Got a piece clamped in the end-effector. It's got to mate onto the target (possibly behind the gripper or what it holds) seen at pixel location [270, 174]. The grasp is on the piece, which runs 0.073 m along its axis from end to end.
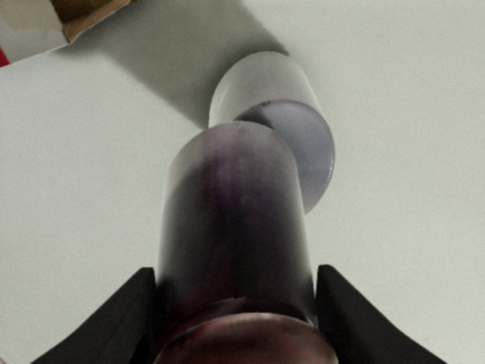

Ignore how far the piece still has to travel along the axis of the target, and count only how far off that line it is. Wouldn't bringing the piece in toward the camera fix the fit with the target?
Yes
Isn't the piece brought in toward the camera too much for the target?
No
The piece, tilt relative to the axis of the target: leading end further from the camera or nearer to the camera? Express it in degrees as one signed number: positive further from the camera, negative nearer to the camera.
-5
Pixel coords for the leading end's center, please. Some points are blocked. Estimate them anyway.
[229, 190]
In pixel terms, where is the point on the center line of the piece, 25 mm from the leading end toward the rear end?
[231, 248]
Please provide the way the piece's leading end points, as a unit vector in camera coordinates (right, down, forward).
[-0.04, -0.60, 0.80]
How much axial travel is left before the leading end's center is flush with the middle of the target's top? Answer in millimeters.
4.1 mm
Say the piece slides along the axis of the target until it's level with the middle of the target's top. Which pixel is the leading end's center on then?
[229, 183]
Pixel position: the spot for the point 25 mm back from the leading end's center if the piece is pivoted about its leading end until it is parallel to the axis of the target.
[231, 242]
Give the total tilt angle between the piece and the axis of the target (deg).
5
